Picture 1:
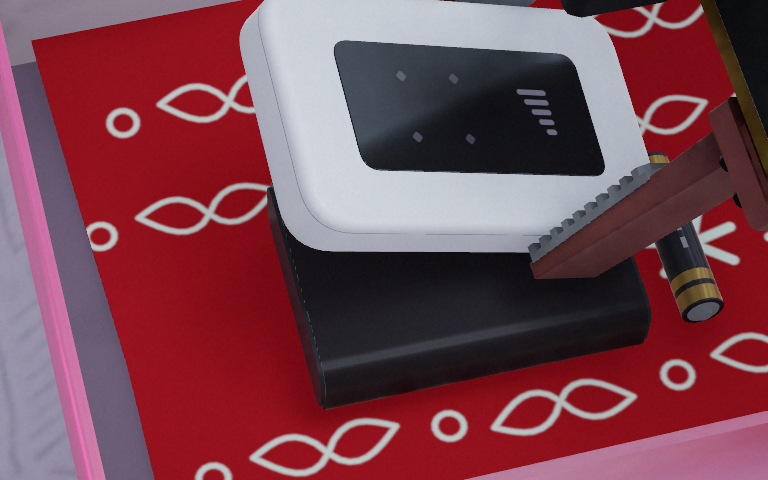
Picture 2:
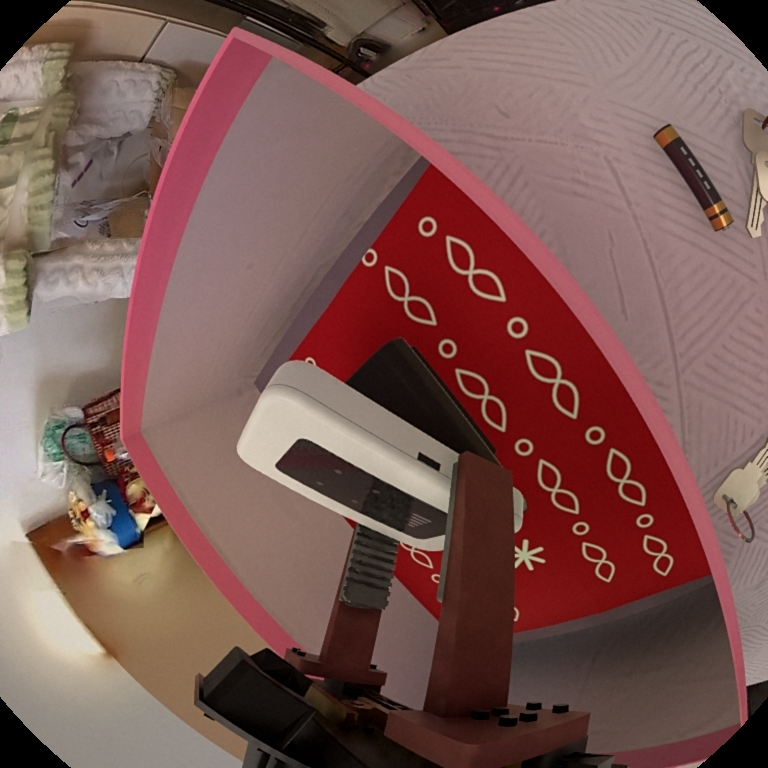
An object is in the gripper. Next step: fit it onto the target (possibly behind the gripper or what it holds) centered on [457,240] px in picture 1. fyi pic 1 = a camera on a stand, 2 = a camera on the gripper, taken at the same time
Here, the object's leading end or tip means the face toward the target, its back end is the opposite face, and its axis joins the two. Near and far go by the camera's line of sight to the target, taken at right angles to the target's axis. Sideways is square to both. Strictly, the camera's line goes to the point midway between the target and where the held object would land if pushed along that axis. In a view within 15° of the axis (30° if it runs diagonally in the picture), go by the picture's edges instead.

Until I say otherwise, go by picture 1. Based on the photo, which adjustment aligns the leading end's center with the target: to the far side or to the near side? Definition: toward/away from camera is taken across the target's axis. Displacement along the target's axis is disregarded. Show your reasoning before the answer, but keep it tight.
Picture 1: leading end at x=439, y=139, target at x=457, y=240
Picture 2: leading end at x=383, y=465, target at x=400, y=451
Let g be the gap along the axis, d the offset away from picture 1's camera, and s the offset to the right in picture 1
s ≈ -6.2 mm
In picture 1 it looks 22.3 mm out along the axis: 0.53 g + 0.84 d + 0.01 s = 22.3
In picture 2 it looks 7.8 mm out along the axis: 0.65 g - 0.67 d + 0.36 s = 7.8
Solving: g = 26.0 mm, d = 10.2 mm
=> Near side

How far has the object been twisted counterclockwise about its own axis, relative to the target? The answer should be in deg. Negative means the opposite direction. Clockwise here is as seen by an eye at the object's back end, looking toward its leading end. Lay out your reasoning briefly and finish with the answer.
Across its leading end, its midline runs from x=408, y=28 to x=471, y=255
Matched to the target, that would run from x=412, y=28 to x=466, y=254
So it's rolled about 2° counterclockwise
=> 2

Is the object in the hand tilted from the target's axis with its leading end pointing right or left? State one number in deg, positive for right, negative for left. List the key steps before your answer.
Leading end at x=439, y=139
10 mm back along its center line: x=462, y=118
If it were straight, that would be at x=441, y=113
The difference has a component of 21.6 px right
At about 4.52 px/mm, that's 21.6 / 4.52 = 4.8 mm
Its back end leans asin(4.8 / 10) = 29° that way, so its leading end points left
=> -29

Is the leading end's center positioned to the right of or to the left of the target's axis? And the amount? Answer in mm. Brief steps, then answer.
Leading end at x=439, y=139, target at x=457, y=240
Gap along the axis ≈ 25.7 mm
Pushed straight on, it lands at x=433, y=201
Its miss has a component of 26.8 px left
Scale that way ≈ 4.3 px/mm
Offset = 26.8 / 4.3 = 6.2 mm
=> 6.2 mm left

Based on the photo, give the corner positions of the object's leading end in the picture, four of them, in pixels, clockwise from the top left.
x=227, y=15, x=573, y=39, x=639, y=255, x=286, y=254

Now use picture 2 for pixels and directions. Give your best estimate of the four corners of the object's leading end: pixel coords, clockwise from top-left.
x=291, y=346, x=533, y=495, x=434, y=527, x=247, y=428

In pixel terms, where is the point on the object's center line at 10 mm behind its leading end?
x=375, y=489

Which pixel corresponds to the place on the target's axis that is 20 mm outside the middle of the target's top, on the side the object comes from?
x=376, y=474

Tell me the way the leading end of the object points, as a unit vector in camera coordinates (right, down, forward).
[0.25, -0.70, 0.66]

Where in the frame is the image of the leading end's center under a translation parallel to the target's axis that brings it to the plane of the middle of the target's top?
x=414, y=435

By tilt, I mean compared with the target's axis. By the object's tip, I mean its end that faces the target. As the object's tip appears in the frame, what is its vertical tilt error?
Tip tilted up

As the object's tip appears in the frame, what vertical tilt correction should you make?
Tip tilted down
